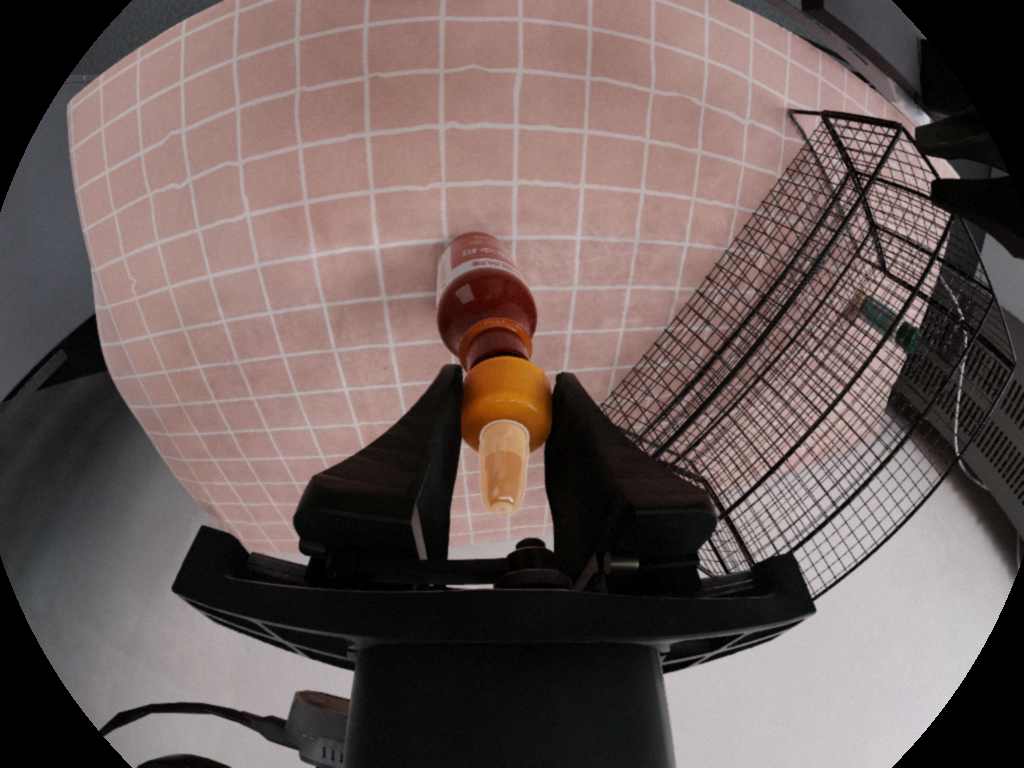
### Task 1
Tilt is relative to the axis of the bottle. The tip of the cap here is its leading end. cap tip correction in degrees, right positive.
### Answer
-9
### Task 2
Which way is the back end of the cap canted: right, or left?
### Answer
It's canted left.
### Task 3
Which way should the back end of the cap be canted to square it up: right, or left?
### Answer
It should be canted right.
